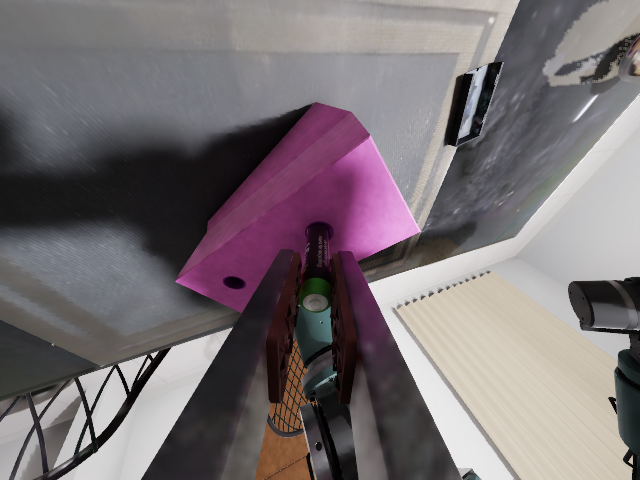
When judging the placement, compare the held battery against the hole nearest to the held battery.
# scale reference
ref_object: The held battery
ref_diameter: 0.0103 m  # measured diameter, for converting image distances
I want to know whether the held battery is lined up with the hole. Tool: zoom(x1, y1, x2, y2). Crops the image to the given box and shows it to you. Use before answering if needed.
zoom(250, 190, 380, 320)
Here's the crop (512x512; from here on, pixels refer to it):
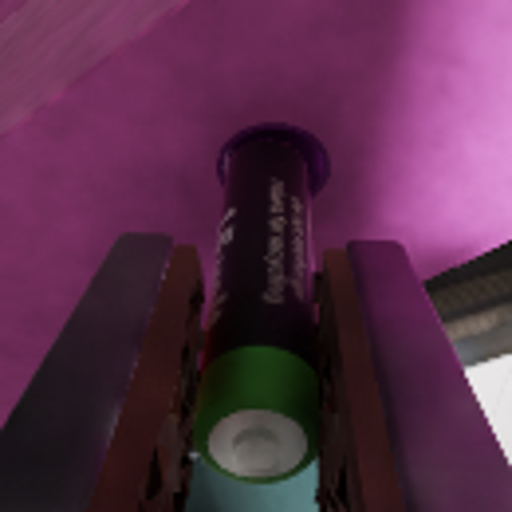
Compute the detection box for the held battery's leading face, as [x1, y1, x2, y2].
[226, 137, 307, 208]
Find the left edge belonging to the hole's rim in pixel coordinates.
(223, 169)
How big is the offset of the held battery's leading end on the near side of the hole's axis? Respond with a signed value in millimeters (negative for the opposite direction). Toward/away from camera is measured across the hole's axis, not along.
2
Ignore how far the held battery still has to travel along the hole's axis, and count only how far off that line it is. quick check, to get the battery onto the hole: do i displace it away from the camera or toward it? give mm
away from the camera, 2 mm
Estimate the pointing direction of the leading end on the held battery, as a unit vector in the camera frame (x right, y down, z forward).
[0.01, -0.51, 0.86]
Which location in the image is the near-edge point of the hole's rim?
(273, 128)
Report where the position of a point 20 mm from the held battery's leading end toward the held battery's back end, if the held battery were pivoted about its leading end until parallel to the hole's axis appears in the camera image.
(267, 293)
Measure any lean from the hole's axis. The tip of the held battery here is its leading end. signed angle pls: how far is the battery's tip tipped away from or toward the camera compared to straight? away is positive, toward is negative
+11°
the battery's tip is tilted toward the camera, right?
no
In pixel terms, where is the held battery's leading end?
(266, 173)
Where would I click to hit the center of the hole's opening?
(273, 168)
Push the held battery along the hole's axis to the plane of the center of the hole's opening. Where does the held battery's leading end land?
(266, 158)
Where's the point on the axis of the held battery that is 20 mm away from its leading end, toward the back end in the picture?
(263, 267)
